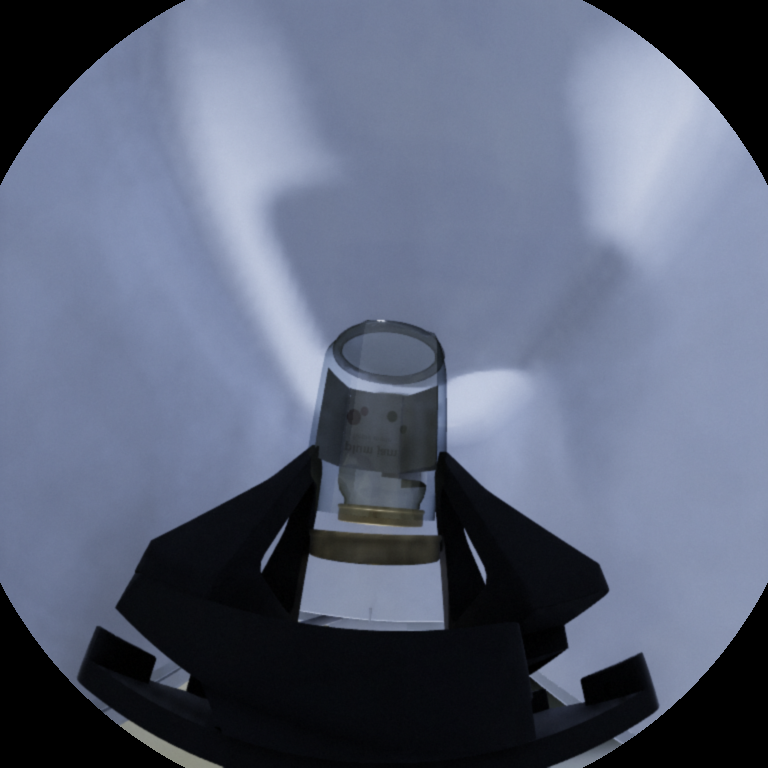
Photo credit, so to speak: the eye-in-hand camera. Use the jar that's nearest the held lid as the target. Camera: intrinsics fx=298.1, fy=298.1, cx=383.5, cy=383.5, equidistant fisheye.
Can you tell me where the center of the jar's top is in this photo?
x=374, y=517
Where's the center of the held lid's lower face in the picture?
x=375, y=534
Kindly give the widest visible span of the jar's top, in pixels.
120
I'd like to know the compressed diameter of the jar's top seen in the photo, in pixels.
2
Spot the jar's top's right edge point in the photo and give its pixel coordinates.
x=434, y=520
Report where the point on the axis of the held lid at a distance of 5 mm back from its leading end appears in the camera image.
x=374, y=547
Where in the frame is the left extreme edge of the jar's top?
x=315, y=510
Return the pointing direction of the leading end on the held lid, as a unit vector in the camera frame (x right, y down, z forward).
[0.04, -0.87, 0.49]
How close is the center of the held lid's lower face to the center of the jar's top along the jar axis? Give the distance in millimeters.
6.4 mm
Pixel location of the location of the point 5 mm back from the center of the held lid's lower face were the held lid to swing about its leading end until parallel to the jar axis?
x=374, y=547
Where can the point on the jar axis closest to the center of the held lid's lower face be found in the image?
x=373, y=535
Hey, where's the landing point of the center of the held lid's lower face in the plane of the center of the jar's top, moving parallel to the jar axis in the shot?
x=376, y=517
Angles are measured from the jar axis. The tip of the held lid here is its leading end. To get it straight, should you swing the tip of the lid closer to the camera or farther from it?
closer
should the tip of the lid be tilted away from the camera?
no
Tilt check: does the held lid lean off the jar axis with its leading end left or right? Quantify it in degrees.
2 deg left
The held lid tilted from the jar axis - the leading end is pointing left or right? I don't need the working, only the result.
Left
